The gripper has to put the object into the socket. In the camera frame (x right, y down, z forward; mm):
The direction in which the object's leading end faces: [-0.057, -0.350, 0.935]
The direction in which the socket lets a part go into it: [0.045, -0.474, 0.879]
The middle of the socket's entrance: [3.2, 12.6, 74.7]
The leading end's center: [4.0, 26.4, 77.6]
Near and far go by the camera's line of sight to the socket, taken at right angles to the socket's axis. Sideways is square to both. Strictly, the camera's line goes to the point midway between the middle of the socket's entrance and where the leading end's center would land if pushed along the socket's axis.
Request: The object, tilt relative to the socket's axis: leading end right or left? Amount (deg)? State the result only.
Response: 6° left
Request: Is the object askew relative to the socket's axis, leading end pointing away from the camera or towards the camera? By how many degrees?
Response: 8° away
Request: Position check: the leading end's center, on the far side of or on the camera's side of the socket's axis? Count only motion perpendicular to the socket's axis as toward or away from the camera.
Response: far side
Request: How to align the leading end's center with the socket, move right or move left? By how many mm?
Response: 1 mm left
